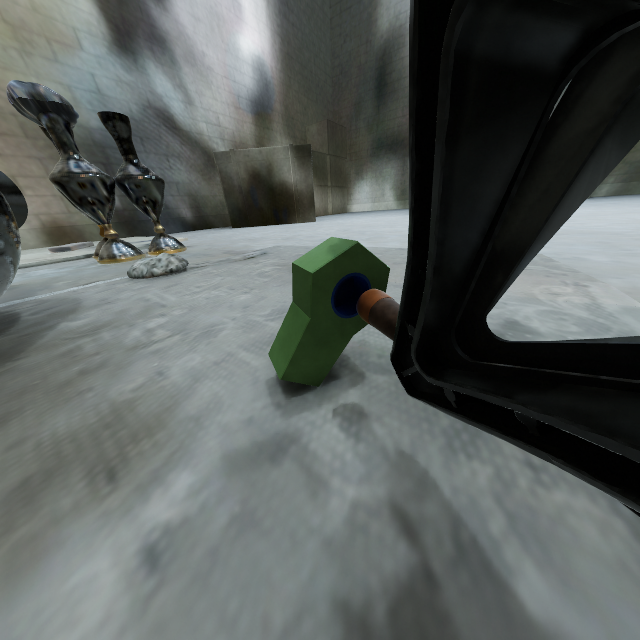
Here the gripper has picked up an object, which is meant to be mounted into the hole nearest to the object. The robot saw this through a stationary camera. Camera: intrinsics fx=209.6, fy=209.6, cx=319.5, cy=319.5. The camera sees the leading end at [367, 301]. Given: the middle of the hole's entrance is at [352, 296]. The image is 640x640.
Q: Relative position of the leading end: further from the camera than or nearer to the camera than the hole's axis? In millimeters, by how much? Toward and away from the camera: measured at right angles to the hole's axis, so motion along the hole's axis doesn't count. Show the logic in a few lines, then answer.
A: Leading end at [367, 301], hole at [352, 296]
Gap along the axis ≈ 7.9 mm
Pushed straight in, it lands at [356, 296]
Its miss has a component of 4.0 px further from the camera
Scale that way ≈ 1.74 px/mm
Offset = 4.0 / 1.74 = 2.3 mm
So: 2.3 mm further

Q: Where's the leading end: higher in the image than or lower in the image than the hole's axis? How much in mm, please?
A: 1.1 mm higher

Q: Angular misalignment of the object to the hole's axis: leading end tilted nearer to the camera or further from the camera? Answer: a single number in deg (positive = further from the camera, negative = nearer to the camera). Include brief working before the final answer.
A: If it were straight, the object would be seen about 44° from end-on
It's seen about 41° from end-on
Its rear end leans 44 - 41 = 3° nearer to the camera, so its leading end points further from the camera
So: +3

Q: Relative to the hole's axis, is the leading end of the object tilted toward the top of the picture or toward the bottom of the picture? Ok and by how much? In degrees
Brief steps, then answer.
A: Leading end at [367, 301]
10 mm back along its center line: [382, 312]
If it were straight, that would be at [384, 310]
The difference has a component of 2.8 px toward the bottom of the picture
At about 2.72 px/mm, that's 2.8 / 2.72 = 1.0 mm
Its rear end leans asin(1.0 / 10) = 6° that way, so its leading end points toward the top of the picture
So: 6° up

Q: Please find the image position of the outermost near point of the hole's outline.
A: [336, 288]

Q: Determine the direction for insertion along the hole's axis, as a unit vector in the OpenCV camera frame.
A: [-0.44, -0.40, 0.81]

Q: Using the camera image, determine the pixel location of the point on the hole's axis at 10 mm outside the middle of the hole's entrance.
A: [366, 304]
